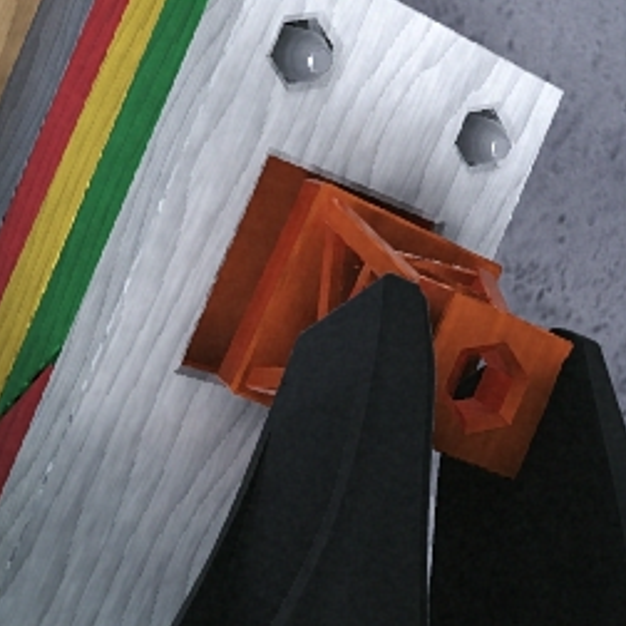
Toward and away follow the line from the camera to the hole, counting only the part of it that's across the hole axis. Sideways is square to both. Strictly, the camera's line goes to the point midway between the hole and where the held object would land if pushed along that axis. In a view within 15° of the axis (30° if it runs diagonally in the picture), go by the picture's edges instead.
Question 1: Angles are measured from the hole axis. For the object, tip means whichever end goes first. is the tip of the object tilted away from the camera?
yes
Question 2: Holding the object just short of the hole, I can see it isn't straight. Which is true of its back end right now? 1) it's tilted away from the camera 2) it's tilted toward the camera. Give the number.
2
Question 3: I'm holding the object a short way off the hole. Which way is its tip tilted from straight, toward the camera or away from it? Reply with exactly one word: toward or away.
away
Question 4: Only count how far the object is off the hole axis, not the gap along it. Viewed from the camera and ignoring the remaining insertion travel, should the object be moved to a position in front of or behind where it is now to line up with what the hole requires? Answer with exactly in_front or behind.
in_front
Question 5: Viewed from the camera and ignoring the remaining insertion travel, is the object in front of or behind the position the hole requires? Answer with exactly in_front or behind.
behind
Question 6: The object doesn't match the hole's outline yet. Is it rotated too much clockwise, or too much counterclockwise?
It's rotated too much clockwise.
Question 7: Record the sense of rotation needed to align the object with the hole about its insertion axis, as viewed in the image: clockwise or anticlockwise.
anticlockwise
